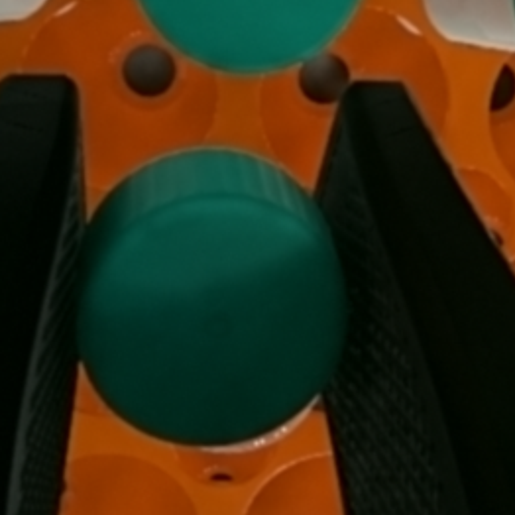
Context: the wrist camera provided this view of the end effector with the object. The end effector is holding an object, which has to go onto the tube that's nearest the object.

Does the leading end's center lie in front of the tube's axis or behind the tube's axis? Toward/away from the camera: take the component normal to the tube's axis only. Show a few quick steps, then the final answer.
Leading end at (207, 270), tube at (231, 362)
Gap along the axis ≈ 1.6 mm
Pushed straight on, it lands at (208, 264)
Its miss has a component of 97.3 px toward the viewer
Scale that way ≈ 11.17 px/mm
Offset = 97.3 / 11.17 = 8.7 mm
Answer: In front

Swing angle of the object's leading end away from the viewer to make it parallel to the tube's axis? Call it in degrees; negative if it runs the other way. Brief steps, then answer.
If it were straight, the object would be seen about 17° from end-on
It's seen about 21° from end-on
Its tail end leans 21 - 17 = 4° away from the viewer, so its leading end points toward the viewer
Answer: 4

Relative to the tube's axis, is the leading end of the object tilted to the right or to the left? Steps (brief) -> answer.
Leading end at (207, 270)
10 mm back along its center line: (215, 319)
If it were straight, that would be at (203, 309)
The difference has a component of 12.6 px to the right
At about 13.75 px/mm, that's 12.6 / 13.75 = 0.9 mm
Its tail end leans asin(0.9 / 10) = 5° that way, so its leading end points to the left
Answer: Left
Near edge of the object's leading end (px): (214, 146)
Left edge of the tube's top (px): (135, 360)
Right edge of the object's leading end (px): (332, 270)
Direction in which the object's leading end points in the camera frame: [-0.18, -0.20, 0.96]
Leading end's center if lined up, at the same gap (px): (231, 370)
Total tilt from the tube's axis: 7°
